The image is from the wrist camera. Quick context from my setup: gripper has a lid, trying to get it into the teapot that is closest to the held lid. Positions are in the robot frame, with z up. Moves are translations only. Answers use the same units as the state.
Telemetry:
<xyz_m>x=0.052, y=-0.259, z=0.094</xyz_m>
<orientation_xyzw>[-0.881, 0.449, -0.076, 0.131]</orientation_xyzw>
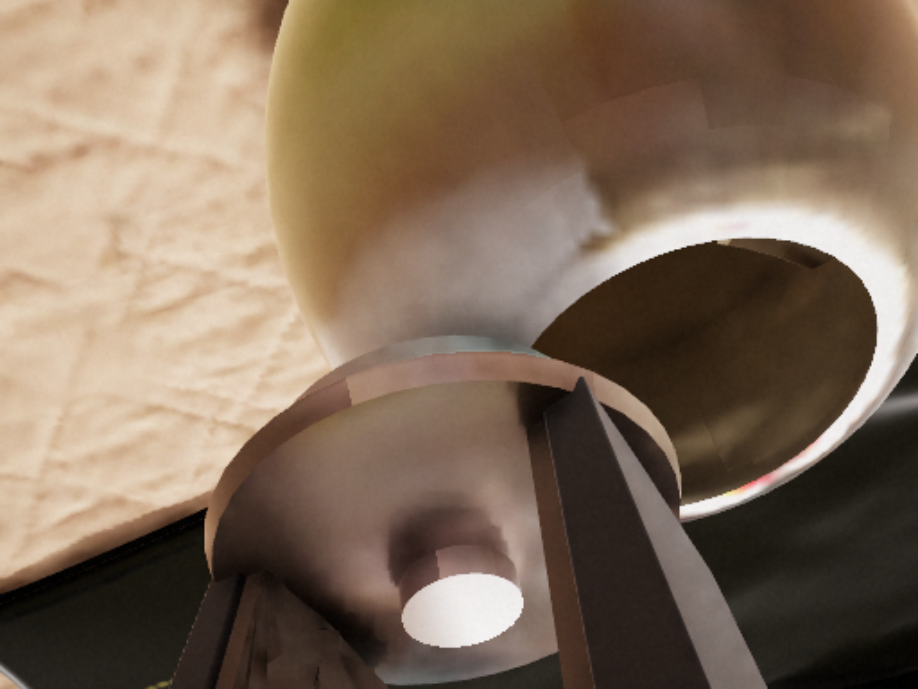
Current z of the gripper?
0.094
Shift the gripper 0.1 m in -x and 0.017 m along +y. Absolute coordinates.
x=-0.048, y=-0.242, z=0.094
